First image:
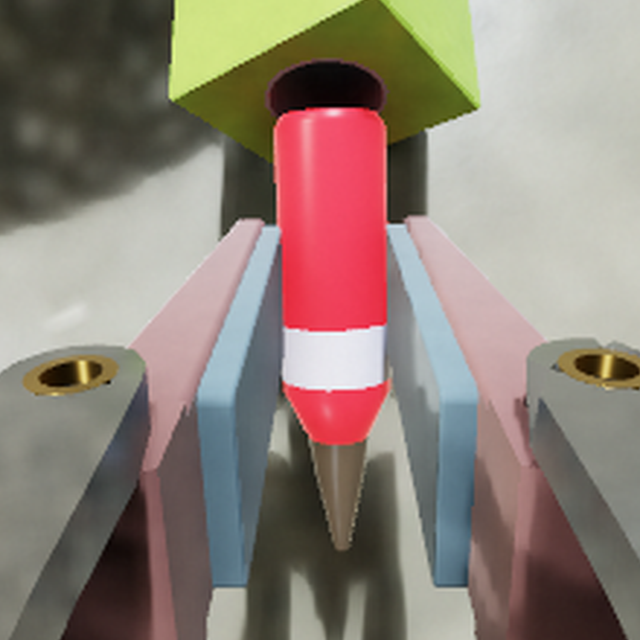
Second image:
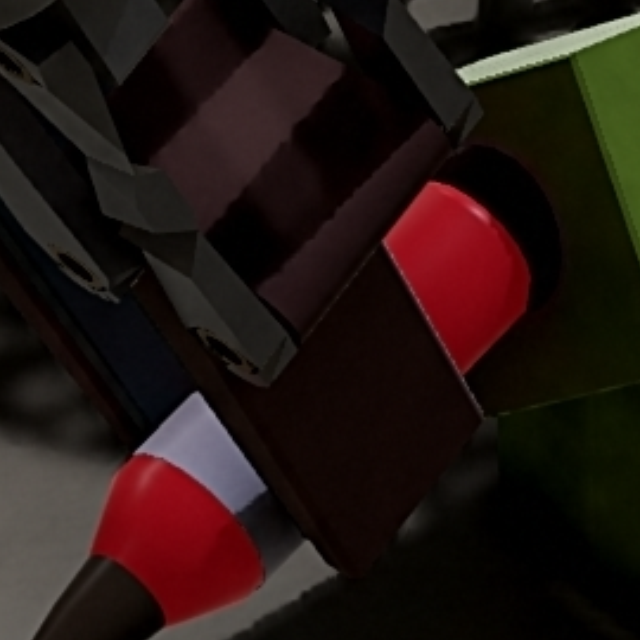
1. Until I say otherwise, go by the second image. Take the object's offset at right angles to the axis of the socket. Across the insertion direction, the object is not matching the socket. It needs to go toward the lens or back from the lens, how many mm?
Back from the lens, 1 mm.
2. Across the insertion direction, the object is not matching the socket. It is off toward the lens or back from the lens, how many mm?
Toward the lens, 1 mm.
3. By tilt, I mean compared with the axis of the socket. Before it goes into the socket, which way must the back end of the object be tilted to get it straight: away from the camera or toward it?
The back end must be tilted 18° toward the camera.
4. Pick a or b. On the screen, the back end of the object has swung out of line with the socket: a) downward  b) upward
a
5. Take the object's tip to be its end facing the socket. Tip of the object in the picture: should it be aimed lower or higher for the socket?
lower
